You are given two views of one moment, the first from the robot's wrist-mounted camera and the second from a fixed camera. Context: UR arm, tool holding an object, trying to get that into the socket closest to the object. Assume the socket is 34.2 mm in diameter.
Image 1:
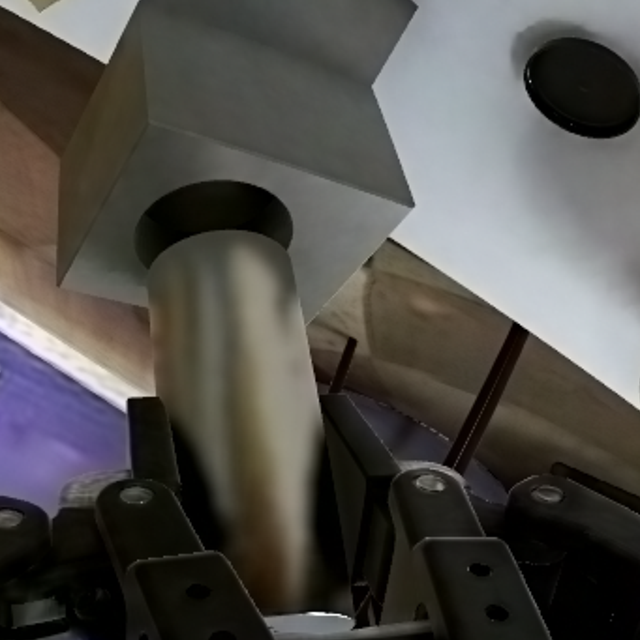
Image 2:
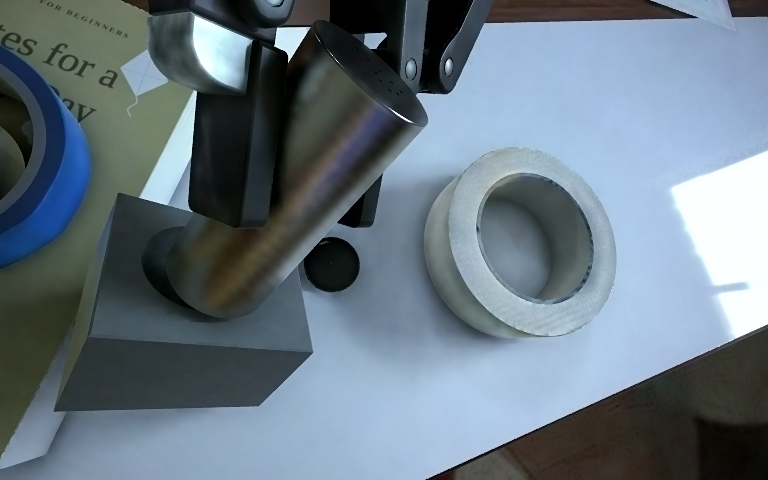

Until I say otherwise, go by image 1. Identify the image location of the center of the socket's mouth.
(213, 237)

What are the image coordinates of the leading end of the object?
(219, 277)

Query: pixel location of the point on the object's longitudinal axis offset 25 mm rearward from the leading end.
(233, 377)

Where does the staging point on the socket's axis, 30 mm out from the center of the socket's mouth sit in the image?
(228, 354)

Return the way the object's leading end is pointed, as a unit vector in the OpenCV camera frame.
[-0.04, -0.81, 0.58]

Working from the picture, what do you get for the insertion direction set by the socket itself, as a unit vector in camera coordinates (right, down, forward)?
[-0.02, -0.78, 0.62]

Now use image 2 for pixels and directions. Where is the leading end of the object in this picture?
(220, 273)

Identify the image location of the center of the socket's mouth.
(201, 266)

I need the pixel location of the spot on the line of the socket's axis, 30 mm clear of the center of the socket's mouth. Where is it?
(241, 202)

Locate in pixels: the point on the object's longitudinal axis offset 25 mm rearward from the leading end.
(259, 223)

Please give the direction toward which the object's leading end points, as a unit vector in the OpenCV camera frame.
[-0.64, 0.60, 0.48]

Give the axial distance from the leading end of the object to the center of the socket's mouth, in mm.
5

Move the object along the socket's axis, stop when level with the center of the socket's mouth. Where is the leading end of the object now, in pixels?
(214, 283)

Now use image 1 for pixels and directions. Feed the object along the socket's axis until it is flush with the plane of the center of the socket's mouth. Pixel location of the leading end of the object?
(217, 259)

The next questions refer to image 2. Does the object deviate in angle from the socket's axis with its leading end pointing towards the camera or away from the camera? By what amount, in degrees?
1.0 degrees away

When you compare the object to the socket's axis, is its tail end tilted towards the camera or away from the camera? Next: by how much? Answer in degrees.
1.0 degrees towards

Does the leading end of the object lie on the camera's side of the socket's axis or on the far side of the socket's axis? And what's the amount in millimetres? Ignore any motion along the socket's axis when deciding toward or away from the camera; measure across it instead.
4 mm to the camera's side

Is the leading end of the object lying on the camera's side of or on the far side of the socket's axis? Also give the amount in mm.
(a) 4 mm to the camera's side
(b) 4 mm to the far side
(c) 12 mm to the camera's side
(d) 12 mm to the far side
a

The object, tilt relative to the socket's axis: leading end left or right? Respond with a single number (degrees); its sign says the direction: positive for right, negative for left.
-2.8

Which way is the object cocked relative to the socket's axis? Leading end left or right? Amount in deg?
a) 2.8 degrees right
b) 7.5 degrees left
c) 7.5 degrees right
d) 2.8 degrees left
d
